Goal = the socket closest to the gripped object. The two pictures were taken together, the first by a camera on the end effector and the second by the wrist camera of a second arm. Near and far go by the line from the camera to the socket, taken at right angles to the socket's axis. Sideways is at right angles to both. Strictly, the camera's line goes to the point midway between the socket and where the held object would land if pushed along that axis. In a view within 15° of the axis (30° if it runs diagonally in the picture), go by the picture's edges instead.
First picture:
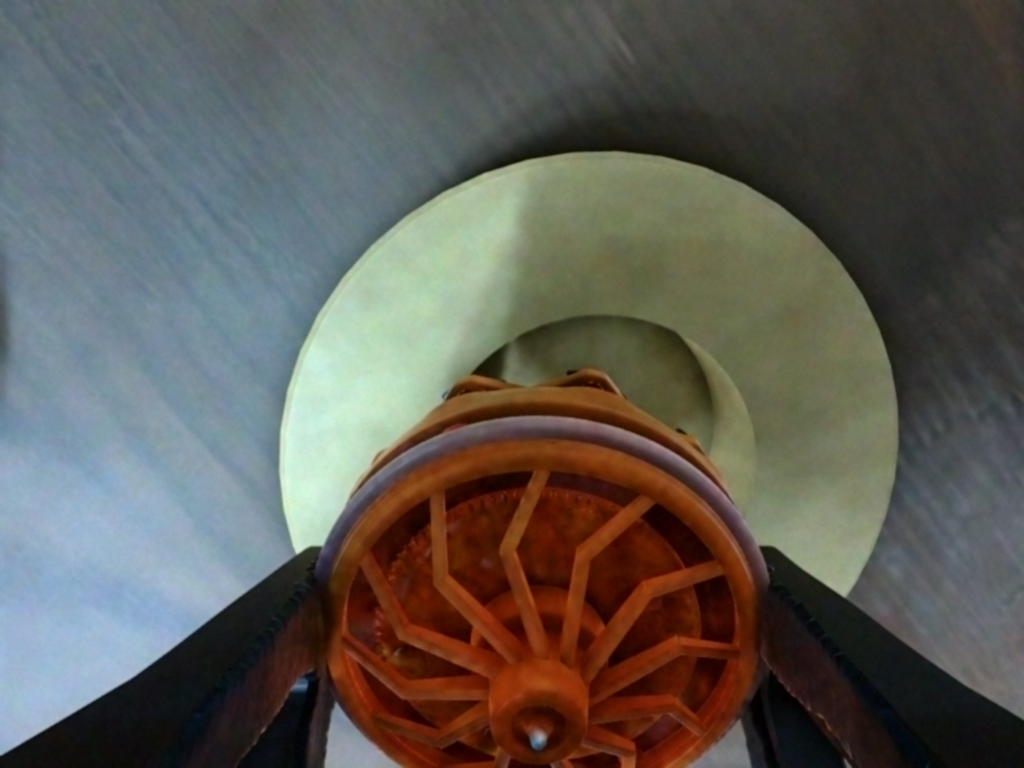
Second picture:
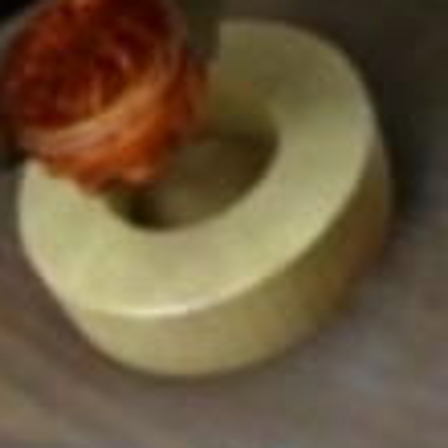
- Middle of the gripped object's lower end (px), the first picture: (539, 532)
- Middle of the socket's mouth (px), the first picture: (595, 476)
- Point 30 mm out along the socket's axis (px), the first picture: (633, 563)
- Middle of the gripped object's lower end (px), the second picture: (122, 113)
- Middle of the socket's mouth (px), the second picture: (186, 150)
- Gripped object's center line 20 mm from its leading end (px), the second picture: (88, 61)
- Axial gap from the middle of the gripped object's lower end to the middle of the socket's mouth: 20 mm
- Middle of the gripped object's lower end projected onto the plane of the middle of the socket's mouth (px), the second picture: (150, 167)
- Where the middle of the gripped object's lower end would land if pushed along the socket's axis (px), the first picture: (528, 478)
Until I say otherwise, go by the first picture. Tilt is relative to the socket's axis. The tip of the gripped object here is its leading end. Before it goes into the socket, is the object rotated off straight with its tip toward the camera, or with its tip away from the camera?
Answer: It's rotated with its tip toward the camera.
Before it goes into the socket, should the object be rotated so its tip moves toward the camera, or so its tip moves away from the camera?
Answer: It should be rotated so its tip moves away from the camera.
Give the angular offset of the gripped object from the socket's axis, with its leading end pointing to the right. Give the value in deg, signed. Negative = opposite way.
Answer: 7
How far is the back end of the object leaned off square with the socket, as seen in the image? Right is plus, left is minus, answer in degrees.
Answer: -7°
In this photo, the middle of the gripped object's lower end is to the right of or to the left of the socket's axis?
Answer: Left
